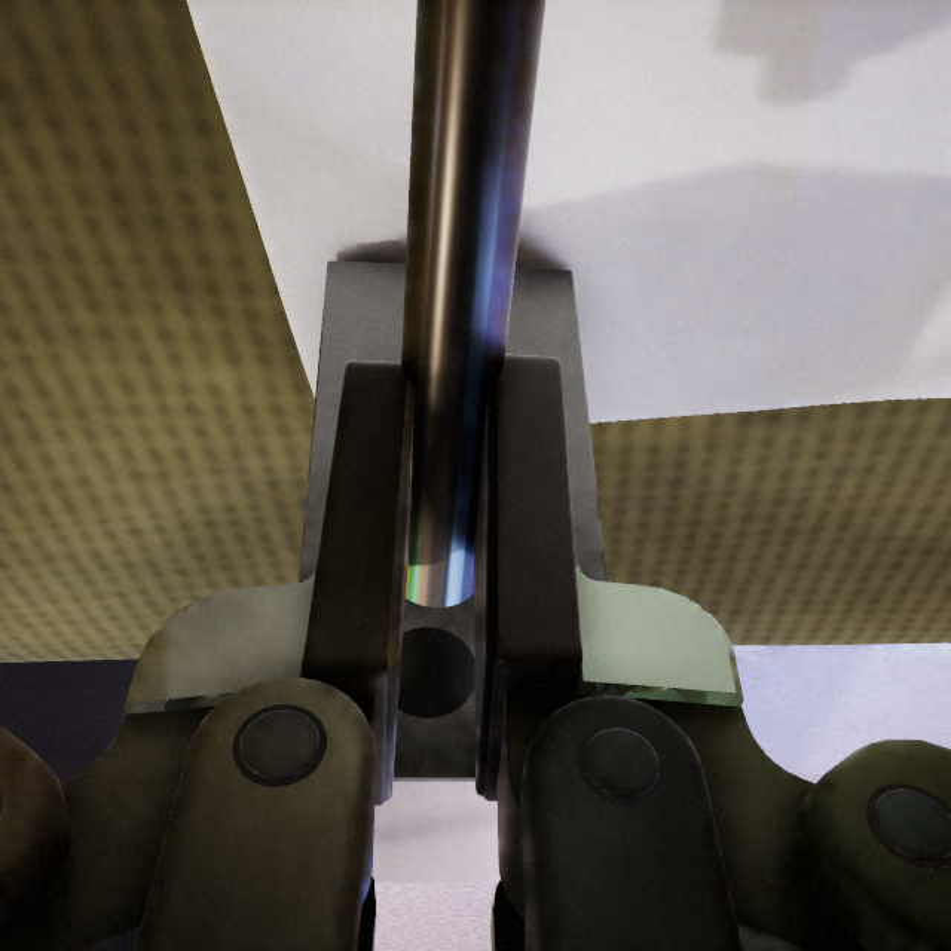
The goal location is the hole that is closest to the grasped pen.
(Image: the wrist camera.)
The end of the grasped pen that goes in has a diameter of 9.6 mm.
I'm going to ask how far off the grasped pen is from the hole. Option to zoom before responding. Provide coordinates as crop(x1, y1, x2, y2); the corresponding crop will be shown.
crop(160, 420, 580, 840)
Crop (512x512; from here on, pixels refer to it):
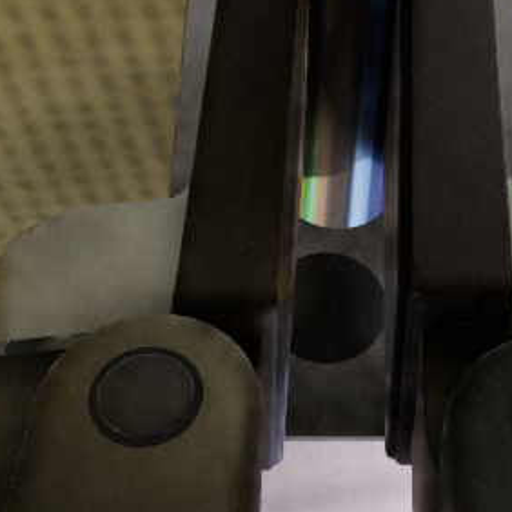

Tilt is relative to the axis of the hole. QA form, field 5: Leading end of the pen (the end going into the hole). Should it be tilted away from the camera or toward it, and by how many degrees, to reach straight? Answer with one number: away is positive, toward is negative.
15°

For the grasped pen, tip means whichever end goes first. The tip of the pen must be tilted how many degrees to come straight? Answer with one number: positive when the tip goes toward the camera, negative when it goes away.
-15°

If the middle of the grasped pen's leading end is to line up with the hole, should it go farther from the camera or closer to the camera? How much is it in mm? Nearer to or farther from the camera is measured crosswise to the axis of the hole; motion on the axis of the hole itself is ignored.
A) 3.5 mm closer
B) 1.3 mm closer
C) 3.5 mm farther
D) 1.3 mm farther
A

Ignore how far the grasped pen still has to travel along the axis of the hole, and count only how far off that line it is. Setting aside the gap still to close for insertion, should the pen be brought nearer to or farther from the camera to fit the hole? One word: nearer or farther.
nearer
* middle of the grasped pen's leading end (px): [335, 196]
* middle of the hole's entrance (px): [326, 306]
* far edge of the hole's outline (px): [330, 252]
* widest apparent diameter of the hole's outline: 121 px
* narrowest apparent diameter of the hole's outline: 110 px
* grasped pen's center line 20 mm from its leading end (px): [349, 19]
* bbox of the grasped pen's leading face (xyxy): [282, 160, 388, 234]
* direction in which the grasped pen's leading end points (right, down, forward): [-0.08, 0.78, 0.62]
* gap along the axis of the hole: 15.3 mm
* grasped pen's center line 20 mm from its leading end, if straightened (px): [346, 65]
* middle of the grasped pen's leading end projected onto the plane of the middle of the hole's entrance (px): [329, 274]
